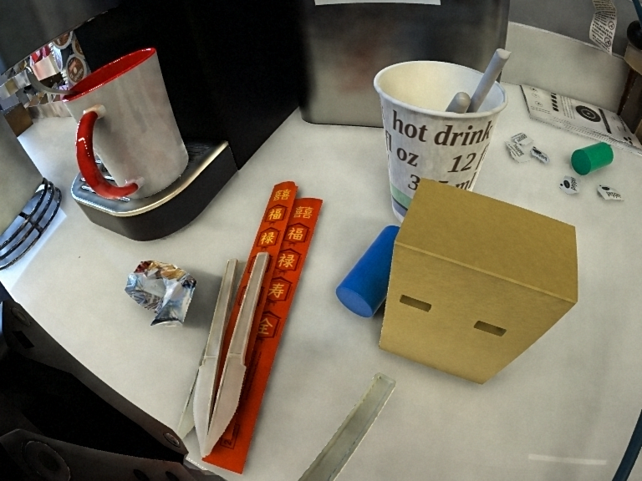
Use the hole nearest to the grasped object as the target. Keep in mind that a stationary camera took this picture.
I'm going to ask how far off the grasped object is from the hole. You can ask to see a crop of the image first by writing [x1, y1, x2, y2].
[290, 250, 520, 480]
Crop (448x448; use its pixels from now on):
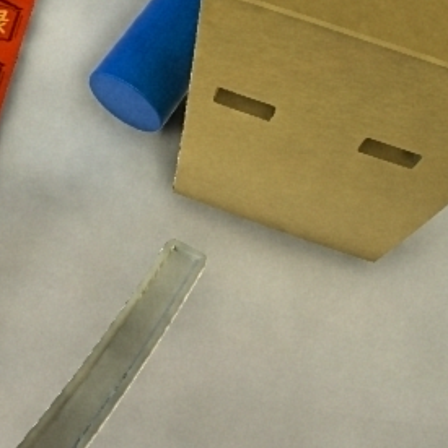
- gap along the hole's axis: 34.1 mm
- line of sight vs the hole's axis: 61 degrees

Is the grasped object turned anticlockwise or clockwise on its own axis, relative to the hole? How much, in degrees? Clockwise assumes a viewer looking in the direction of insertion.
6 degrees anticlockwise

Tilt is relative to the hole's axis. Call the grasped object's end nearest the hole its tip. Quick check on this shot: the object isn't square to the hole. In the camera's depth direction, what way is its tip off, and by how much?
Away from the camera, 2°
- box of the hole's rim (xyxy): [212, 86, 276, 121]
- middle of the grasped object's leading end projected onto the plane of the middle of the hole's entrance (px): (243, 115)
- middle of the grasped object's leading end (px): (189, 248)

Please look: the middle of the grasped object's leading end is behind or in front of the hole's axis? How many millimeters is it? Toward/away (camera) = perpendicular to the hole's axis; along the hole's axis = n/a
4.9 mm behind

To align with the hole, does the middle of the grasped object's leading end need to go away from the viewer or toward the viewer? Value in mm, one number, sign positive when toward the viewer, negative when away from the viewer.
4.9
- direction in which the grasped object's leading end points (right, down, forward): [0.57, -0.65, 0.50]
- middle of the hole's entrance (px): (244, 104)
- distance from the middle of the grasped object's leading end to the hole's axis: 4.9 mm
